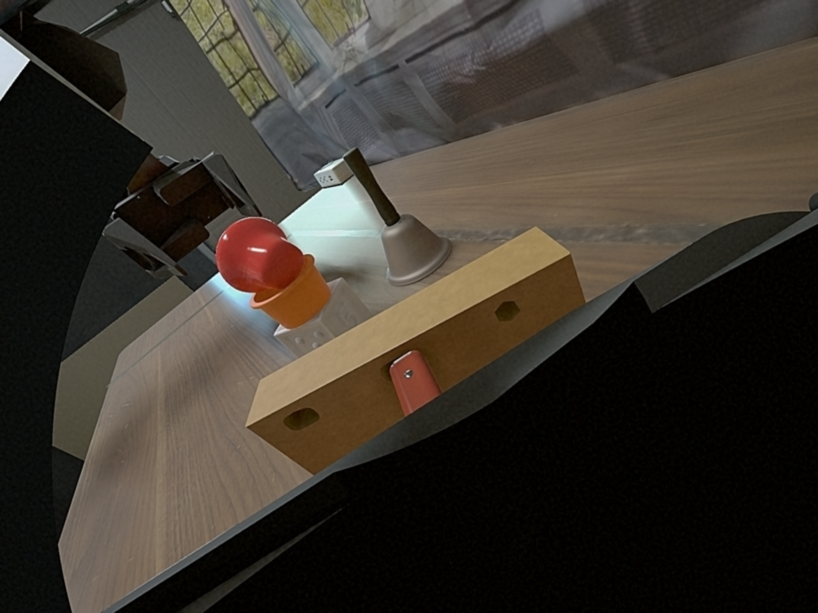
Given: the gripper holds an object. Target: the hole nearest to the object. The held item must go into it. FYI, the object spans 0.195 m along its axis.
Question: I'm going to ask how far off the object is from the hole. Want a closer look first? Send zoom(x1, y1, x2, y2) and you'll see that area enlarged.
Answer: zoom(340, 310, 480, 450)
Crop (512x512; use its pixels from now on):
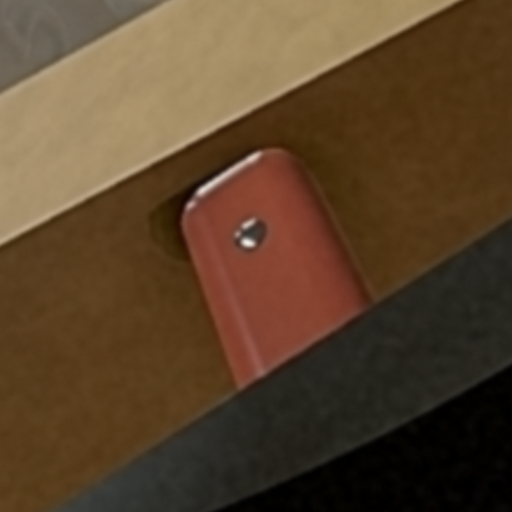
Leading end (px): (241, 185)
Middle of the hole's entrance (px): (214, 213)
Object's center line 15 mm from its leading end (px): (276, 267)
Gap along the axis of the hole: 4 mm
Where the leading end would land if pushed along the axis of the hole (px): (237, 166)
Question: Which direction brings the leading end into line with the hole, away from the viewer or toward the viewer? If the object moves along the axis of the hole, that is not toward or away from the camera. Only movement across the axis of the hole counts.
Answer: Away
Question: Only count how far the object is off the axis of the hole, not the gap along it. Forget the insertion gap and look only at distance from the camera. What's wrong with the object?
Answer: Too close to the camera.
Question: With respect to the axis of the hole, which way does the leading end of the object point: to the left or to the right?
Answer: Left
